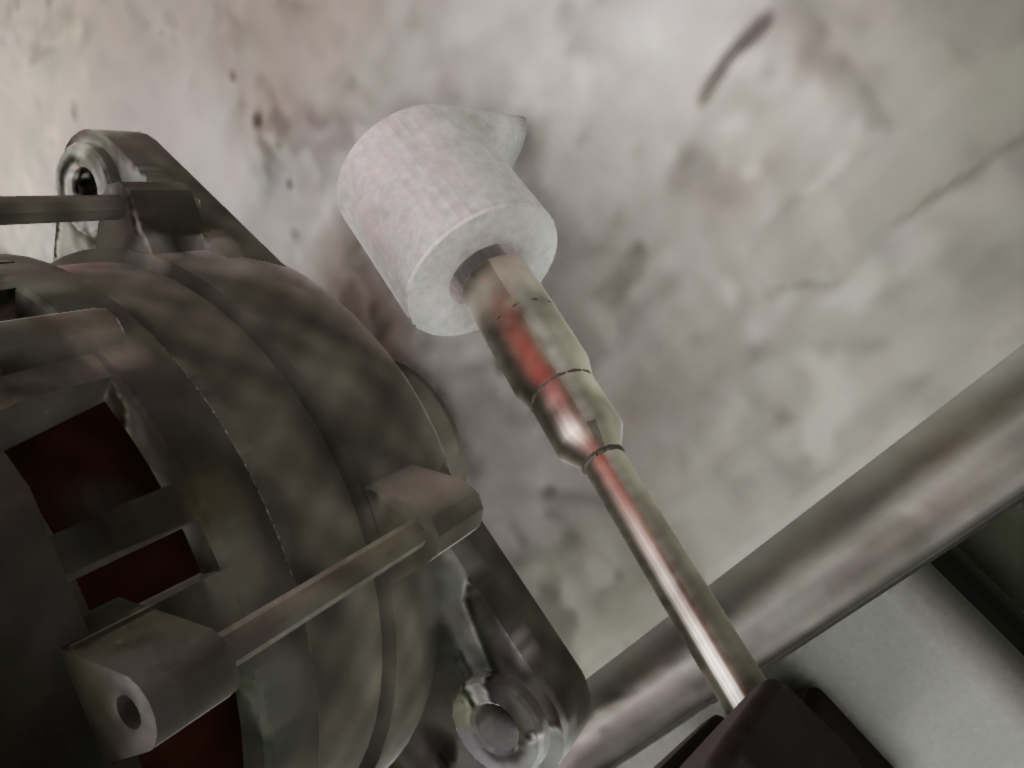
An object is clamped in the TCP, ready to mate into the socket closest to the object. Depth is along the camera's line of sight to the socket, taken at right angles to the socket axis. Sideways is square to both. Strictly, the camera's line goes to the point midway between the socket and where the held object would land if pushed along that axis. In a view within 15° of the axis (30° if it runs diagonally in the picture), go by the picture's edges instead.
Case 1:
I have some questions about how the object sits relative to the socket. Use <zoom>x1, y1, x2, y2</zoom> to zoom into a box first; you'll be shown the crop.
<zoom>370, 180, 650, 460</zoom>
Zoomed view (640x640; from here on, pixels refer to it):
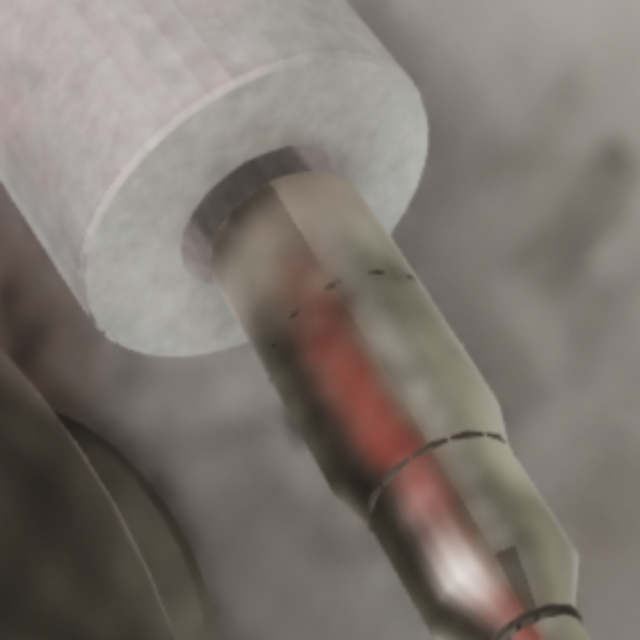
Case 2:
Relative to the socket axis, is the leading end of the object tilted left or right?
right
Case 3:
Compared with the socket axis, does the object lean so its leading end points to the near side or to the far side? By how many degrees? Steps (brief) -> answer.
Leading end at (286, 233)
30 mm back along its center line: (439, 486)
If it were straight, that would be at (474, 489)
The difference has a component of 19.8 px to the near side
At about 5.28 px/mm, that's 19.8 / 5.28 = 3.8 mm
Its rear end leans asin(3.8 / 30) = 7° that way, so its leading end points to the far side
Answer: 7° to the far side
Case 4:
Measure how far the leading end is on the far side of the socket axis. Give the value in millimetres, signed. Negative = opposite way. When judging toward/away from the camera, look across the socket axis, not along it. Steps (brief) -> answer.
Leading end at (286, 233), socket at (262, 217)
Gap along the axis ≈ 1.6 mm
Pushed straight in, it lands at (277, 221)
Its miss has a component of 12.2 px to the far side
Scale that way ≈ 6.62 px/mm
Offset = 12.2 / 6.62 = 1.8 mm
Answer: 1.8
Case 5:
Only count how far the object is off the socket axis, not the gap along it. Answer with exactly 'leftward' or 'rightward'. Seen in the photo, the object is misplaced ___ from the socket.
rightward
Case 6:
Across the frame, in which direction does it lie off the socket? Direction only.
right
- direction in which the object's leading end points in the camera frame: [-0.41, -0.72, 0.56]
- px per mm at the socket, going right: 11.6
